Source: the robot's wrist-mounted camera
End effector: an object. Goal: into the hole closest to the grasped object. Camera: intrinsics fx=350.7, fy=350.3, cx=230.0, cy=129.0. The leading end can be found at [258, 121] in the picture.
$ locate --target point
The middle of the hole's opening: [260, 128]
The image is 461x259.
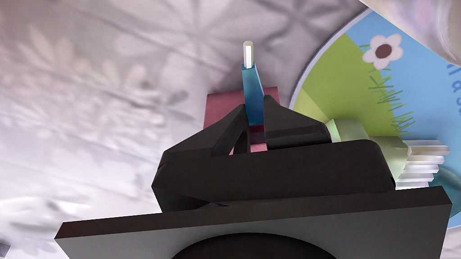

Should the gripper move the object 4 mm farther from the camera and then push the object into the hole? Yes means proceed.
No. That move goes the wrong way. Tilt the object's rear end 2 degrees right and 9 degrees farther from the camera, pivoting on its leading end. Shift the object 4 mm closer to the camera. Then push it straight in.
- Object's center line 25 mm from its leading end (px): [253, 88]
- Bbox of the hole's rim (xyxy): [247, 124, 273, 133]
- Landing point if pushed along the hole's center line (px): [259, 124]
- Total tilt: 10 degrees
